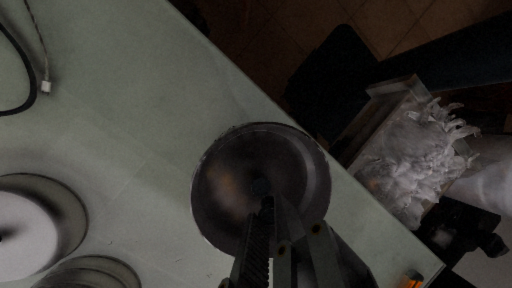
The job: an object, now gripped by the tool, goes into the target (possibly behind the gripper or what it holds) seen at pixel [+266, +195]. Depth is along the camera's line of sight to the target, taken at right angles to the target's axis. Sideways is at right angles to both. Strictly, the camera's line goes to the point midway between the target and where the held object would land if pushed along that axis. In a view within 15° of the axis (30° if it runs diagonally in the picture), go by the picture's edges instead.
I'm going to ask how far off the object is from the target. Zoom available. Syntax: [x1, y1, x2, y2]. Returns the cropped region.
[150, 28, 410, 288]
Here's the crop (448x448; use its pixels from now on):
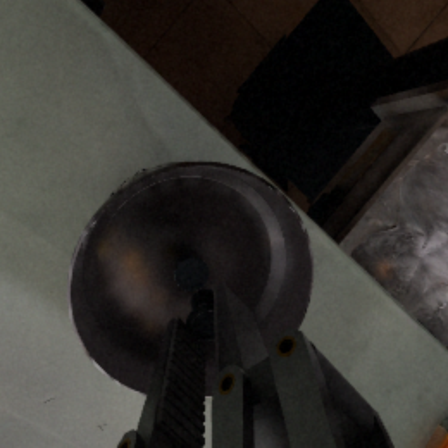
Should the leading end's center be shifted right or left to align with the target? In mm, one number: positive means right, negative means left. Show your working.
Leading end at [204, 299], target at [200, 289]
Gap along the axis ≈ 13.0 mm
Pushed straight in, it lands at [199, 289]
Its miss has a component of 1.2 px left
Scale that way ≈ 1.62 px/mm
Offset = 1.2 / 1.62 = 0.7 mm
Answer: +0.7
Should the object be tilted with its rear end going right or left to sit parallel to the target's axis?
right
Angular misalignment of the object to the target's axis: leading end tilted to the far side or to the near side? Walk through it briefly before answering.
If it were straight, the object would be seen about 32° from end-on
It's seen about 46° from end-on
Its rear end leans 46 - 32 = 14° to the far side, so its leading end points to the near side
Answer: near side
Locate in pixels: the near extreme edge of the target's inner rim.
[147, 178]
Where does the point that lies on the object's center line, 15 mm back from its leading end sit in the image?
[209, 321]
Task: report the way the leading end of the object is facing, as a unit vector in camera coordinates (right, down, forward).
[-0.09, -0.41, 0.91]
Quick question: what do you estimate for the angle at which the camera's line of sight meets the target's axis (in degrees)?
30 degrees
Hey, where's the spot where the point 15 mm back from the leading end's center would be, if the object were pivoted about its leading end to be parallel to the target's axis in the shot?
[211, 314]
